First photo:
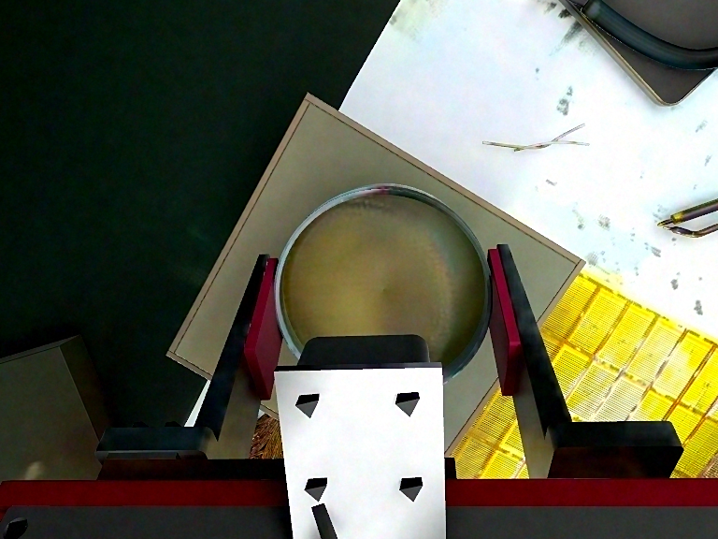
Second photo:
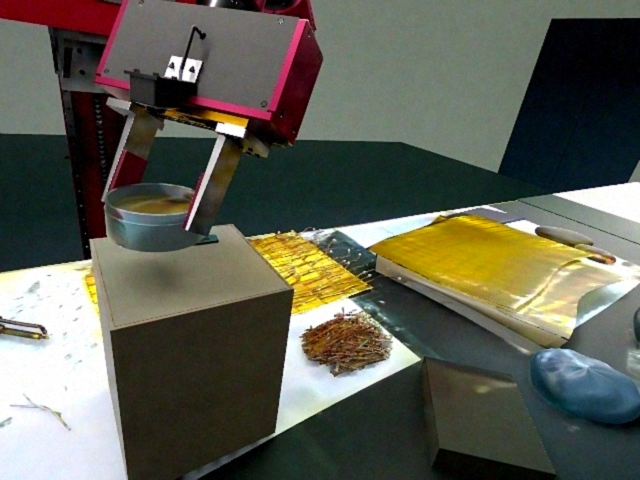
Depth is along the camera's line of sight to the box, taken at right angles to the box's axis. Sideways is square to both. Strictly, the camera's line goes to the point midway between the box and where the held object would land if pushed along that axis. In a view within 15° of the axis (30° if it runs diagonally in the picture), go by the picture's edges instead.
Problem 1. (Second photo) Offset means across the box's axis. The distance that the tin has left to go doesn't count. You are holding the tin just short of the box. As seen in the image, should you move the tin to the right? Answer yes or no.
Yes
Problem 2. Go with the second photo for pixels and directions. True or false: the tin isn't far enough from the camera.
True
